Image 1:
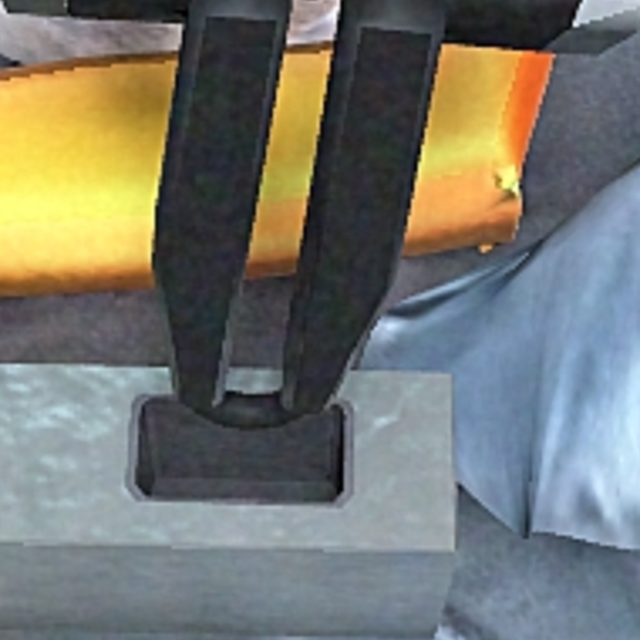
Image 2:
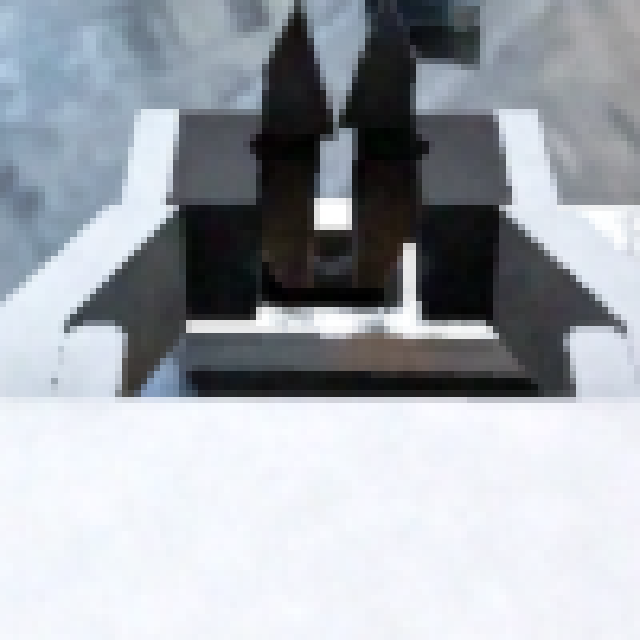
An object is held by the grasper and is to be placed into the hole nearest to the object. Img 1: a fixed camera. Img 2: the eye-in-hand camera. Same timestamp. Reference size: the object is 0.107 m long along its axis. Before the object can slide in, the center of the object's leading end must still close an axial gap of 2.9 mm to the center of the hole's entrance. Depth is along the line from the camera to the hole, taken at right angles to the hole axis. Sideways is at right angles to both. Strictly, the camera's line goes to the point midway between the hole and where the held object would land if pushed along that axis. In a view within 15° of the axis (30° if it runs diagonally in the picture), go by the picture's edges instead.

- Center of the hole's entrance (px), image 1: (241, 449)
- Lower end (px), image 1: (245, 419)
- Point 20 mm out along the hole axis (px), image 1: (238, 361)
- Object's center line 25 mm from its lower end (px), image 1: (265, 301)
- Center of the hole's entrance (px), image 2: (331, 267)
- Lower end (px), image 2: (330, 277)
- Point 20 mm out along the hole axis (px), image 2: (344, 232)
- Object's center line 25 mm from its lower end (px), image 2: (332, 233)
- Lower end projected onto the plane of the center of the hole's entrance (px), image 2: (329, 282)
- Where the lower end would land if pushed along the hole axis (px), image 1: (245, 431)
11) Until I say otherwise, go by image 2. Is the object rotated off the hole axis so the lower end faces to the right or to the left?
Right
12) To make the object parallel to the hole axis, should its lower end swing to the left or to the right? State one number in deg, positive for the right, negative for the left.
-4
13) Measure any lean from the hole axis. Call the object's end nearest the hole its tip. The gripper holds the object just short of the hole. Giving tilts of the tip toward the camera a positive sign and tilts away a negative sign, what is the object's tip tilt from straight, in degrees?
-2°
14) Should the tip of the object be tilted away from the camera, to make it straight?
No
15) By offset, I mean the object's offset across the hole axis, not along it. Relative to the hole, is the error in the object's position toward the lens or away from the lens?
Toward the lens
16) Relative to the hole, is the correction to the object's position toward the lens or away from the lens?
Away from the lens
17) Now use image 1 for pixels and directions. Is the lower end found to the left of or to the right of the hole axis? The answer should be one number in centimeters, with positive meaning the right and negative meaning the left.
0.06
